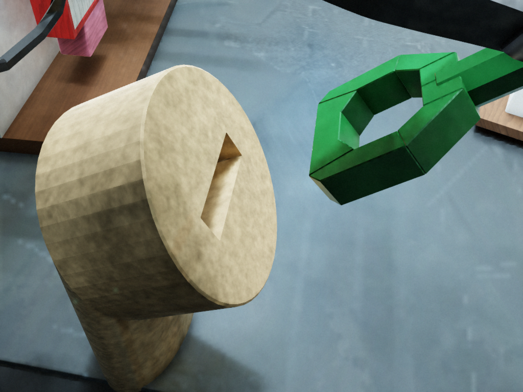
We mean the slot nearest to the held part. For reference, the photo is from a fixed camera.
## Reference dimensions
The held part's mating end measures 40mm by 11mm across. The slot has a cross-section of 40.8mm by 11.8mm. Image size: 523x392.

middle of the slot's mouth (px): (223, 183)
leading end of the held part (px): (323, 149)
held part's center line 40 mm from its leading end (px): (456, 89)
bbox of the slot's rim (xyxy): [200, 132, 241, 241]
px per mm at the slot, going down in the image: 2.9
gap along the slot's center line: 38.8 mm
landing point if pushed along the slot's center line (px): (213, 179)

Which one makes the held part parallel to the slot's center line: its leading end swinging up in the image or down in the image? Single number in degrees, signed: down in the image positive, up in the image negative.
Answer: -8

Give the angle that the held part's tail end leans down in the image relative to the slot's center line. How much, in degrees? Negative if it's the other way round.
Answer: -8

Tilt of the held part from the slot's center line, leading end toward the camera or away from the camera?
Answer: away

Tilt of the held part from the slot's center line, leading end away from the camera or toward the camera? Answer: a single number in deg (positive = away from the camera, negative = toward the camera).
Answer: 7

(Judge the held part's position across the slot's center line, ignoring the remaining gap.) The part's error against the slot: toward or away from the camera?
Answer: Toward

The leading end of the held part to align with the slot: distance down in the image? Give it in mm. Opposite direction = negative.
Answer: 2.2
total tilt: 11°
